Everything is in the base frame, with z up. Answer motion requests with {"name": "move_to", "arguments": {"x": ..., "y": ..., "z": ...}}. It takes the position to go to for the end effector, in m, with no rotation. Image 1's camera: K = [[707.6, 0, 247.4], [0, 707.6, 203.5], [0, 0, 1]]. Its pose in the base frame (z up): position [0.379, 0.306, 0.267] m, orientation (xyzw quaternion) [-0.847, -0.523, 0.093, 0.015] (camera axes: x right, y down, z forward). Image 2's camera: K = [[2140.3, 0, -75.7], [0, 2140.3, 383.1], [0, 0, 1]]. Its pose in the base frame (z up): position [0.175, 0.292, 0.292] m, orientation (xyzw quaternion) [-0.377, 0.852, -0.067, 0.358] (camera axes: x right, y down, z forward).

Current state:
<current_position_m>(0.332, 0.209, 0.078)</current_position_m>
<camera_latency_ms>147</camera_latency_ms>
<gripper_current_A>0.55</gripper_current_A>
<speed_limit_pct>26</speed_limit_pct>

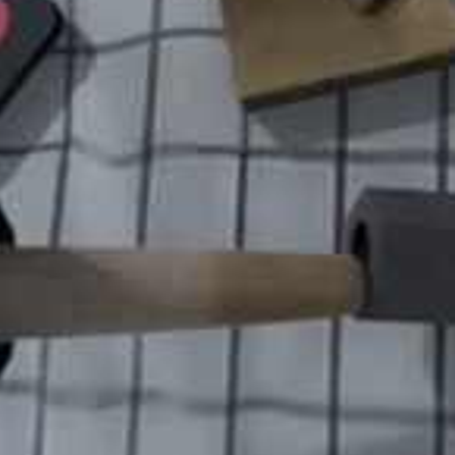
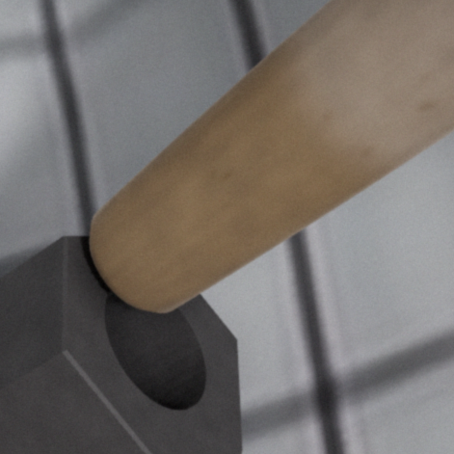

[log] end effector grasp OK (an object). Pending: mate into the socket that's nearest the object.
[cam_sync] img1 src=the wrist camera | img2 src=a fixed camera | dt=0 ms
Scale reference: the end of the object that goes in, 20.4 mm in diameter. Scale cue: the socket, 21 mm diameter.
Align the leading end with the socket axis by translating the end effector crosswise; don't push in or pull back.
{"name": "move_to", "arguments": {"x": 0.323, "y": 0.212, "z": 0.072}}
